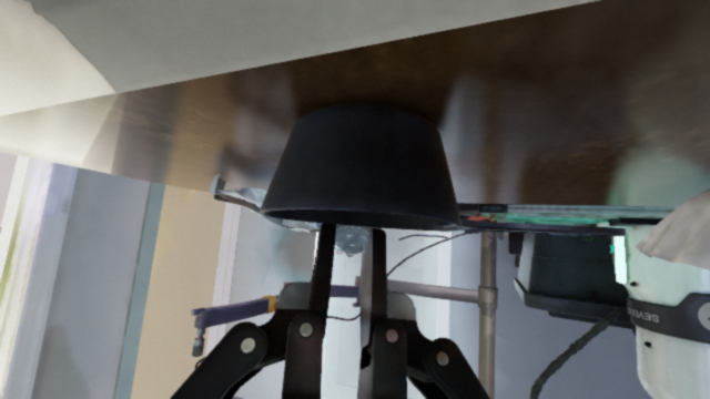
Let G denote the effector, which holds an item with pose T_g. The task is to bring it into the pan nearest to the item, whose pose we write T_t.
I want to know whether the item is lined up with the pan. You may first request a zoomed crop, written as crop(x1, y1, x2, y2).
crop(200, 0, 590, 390)
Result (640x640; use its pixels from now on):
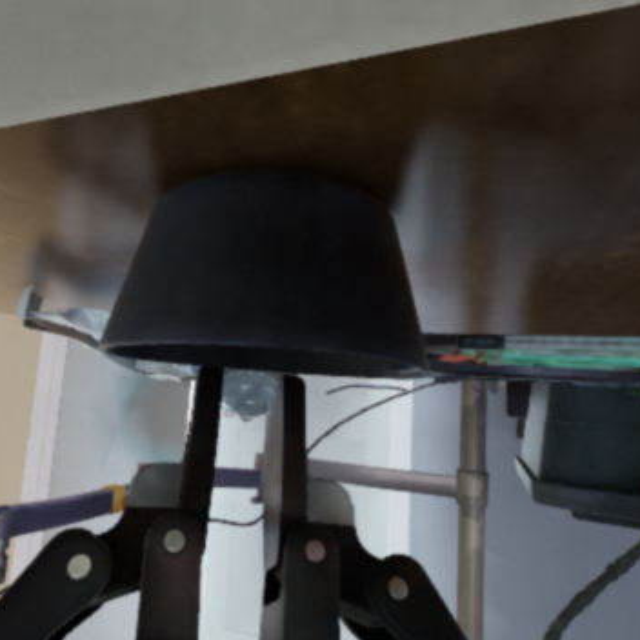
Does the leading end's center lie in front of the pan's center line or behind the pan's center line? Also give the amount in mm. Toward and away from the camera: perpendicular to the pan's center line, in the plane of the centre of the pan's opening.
Unclear from this view: somewhere between 19.0 mm in front and 11.0 mm behind. I'd look again from closer, or from another side.
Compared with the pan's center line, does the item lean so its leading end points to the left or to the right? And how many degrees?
1° left
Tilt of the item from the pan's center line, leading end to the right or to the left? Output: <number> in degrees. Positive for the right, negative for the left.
-1
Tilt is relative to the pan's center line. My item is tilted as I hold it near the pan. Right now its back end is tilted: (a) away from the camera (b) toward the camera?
b
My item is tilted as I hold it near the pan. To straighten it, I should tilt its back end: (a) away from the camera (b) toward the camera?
a
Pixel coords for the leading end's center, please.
(247, 383)
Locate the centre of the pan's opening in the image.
(262, 360)
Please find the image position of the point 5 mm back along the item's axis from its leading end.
(246, 399)
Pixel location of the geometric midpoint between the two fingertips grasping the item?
(247, 386)
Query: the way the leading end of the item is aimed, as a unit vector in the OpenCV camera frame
[0.05, -0.83, 0.55]
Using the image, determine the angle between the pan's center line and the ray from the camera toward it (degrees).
86
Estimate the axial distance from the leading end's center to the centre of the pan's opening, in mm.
6.8
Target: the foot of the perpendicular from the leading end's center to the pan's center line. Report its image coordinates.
(260, 384)
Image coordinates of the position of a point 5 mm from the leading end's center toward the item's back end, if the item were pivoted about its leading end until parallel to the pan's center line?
(246, 400)
